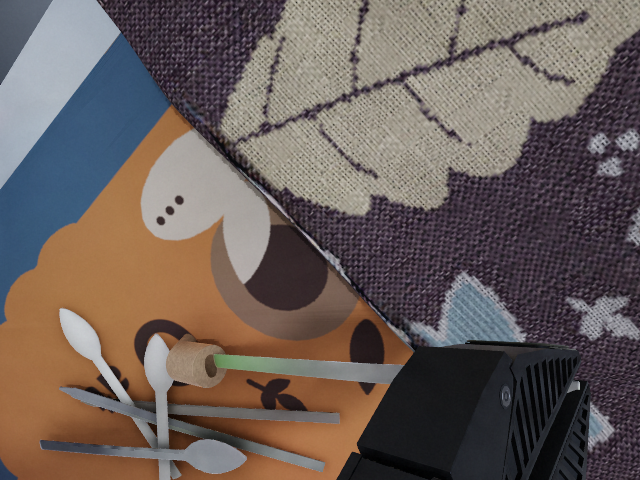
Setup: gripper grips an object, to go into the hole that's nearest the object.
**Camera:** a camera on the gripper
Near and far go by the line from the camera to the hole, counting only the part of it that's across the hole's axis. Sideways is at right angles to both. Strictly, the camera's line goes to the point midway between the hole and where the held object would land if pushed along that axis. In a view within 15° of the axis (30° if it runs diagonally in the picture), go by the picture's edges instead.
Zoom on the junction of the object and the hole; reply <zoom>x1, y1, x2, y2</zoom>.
<zoom>170, 290, 270, 390</zoom>
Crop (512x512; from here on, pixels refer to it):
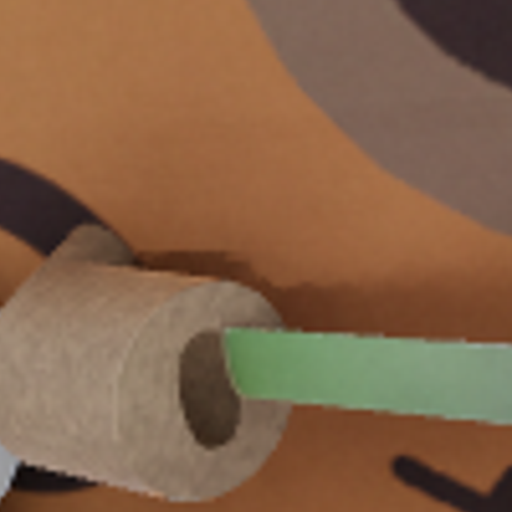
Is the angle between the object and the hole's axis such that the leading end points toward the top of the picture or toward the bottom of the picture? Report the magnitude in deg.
down, 3°
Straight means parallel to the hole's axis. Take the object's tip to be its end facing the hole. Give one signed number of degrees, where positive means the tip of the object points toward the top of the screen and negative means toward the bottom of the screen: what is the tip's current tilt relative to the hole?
-3
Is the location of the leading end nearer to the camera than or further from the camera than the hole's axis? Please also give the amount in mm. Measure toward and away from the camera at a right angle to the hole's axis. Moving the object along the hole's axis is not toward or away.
nearer, 2.0 mm
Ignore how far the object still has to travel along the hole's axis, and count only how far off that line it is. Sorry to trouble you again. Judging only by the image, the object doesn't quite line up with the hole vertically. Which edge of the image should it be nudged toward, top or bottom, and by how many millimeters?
Bottom, 3.7 mm
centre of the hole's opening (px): [209, 390]
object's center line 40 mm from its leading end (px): [443, 376]
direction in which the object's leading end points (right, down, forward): [-0.73, 0.15, 0.67]
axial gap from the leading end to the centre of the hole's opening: 6.6 mm
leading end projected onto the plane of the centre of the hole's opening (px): [202, 356]
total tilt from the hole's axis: 4°
